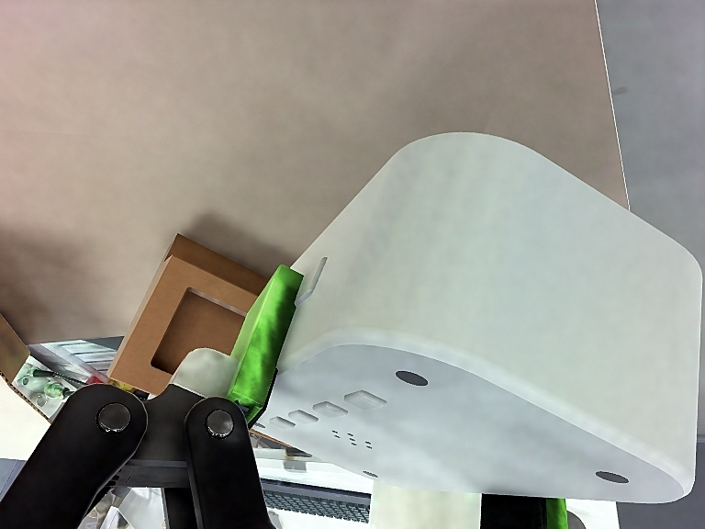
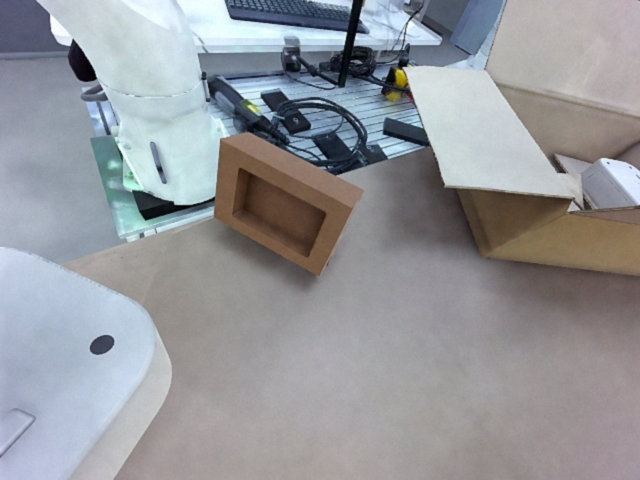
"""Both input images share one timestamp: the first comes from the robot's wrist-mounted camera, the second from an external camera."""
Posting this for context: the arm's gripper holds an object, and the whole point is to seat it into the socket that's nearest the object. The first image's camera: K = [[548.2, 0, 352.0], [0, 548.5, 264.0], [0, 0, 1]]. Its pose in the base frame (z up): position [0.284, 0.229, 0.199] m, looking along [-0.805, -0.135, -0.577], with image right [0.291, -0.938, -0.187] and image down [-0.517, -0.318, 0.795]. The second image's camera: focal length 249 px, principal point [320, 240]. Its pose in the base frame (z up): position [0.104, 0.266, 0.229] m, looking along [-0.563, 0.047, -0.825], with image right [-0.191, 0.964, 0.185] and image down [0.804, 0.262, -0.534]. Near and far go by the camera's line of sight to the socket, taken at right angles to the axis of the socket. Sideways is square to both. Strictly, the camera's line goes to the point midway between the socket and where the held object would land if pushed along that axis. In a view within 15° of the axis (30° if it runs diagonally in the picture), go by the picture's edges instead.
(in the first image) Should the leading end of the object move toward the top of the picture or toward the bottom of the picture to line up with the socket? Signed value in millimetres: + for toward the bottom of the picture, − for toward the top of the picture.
-13.9
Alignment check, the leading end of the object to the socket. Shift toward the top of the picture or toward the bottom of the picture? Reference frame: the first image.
Up
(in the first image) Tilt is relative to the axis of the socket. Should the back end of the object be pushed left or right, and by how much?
Right, 3°
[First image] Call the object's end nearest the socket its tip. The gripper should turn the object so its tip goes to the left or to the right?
So the tip goes to the left.
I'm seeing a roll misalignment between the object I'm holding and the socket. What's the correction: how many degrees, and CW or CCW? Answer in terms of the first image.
3° CCW
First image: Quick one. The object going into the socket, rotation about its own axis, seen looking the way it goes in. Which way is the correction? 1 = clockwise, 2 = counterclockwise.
2
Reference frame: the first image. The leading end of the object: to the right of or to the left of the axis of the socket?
Right
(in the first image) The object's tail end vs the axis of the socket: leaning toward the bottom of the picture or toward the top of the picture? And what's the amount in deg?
Up, 12°
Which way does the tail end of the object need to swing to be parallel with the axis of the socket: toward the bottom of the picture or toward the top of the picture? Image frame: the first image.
Down
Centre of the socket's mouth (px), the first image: [231, 351]
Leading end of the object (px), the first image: [323, 393]
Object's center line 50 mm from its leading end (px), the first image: [379, 373]
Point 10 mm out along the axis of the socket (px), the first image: [235, 352]
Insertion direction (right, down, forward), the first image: [-0.45, 0.12, 0.89]
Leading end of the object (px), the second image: [103, 303]
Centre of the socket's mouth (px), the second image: [275, 214]
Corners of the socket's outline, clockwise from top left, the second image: [238, 166], [327, 212], [307, 258], [231, 216]
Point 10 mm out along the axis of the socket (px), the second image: [268, 220]
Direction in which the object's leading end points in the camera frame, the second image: [0.30, -0.66, 0.69]
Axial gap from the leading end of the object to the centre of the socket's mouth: 119.7 mm
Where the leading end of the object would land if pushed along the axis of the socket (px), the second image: [266, 197]
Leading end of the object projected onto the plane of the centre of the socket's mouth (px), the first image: [240, 375]
